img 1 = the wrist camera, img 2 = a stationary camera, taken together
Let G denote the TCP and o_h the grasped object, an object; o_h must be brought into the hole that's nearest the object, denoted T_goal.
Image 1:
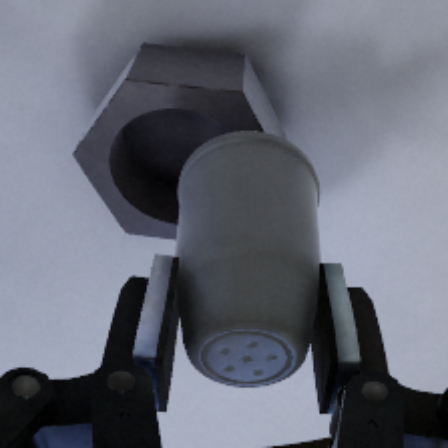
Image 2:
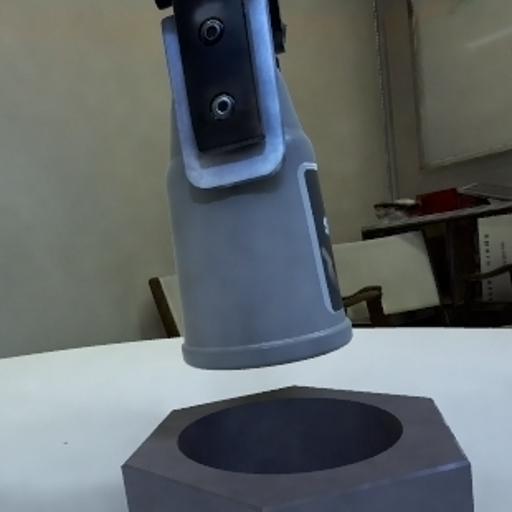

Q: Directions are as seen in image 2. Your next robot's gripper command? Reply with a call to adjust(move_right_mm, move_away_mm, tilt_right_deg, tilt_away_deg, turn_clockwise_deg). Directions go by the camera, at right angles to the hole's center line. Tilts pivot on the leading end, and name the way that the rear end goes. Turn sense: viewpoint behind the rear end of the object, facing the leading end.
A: adjust(1.9, -24.6, 2, 0, 0)
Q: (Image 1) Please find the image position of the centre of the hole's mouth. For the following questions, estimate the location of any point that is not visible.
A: (178, 170)
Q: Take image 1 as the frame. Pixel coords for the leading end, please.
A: (249, 189)
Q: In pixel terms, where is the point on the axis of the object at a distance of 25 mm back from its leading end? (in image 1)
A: (248, 236)
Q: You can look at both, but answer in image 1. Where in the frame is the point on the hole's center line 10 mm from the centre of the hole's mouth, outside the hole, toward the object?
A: (175, 186)
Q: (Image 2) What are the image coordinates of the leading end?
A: (265, 350)
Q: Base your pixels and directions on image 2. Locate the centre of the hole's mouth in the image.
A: (283, 429)
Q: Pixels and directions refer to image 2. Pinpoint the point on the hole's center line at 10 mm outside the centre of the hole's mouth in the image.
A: (278, 387)
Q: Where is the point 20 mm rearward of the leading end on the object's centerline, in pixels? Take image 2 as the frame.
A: (254, 278)
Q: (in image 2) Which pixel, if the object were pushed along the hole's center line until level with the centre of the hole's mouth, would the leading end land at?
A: (271, 399)
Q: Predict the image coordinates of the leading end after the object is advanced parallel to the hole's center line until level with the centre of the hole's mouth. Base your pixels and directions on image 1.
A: (249, 165)
